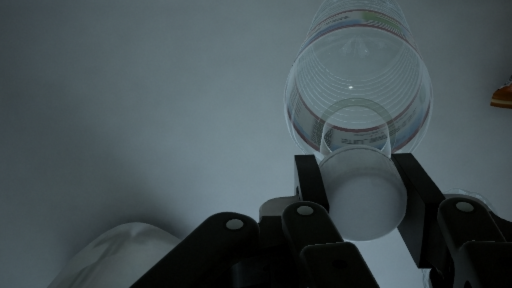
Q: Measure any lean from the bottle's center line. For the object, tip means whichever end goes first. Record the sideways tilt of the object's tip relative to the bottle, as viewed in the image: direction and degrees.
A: Left, 10°
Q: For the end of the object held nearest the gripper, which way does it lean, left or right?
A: right
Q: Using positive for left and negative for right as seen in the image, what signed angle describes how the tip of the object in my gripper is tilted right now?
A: 10°
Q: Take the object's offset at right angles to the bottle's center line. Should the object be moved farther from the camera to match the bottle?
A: No
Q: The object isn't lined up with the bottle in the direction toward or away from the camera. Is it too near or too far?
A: Too far
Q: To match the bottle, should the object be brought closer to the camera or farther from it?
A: Closer
